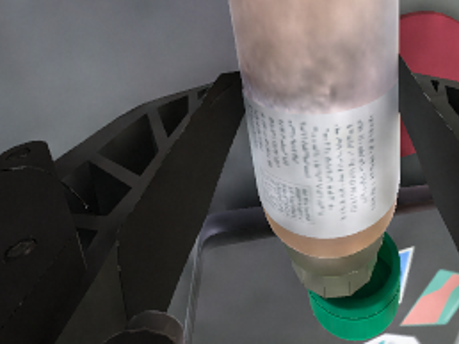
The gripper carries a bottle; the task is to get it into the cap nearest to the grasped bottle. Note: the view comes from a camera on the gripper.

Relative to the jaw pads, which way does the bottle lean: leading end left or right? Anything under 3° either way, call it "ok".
ok

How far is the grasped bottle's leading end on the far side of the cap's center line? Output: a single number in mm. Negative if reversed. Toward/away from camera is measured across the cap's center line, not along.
-2.5

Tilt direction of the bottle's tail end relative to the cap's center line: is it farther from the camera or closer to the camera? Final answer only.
closer

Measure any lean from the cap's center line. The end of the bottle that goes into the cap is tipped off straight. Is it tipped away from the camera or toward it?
away

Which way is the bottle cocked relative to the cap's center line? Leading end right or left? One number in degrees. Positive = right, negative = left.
0

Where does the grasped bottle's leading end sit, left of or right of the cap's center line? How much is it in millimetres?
7.1 mm left

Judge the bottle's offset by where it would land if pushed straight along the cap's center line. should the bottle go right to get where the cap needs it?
yes
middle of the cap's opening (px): (351, 257)
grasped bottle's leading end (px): (334, 251)
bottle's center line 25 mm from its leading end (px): (330, 203)
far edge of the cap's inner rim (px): (348, 222)
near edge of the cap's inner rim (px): (356, 300)
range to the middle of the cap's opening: 18.3 cm
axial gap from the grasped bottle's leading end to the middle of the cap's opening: 6.6 mm
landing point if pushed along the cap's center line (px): (335, 264)
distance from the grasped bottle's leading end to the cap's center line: 7.6 mm
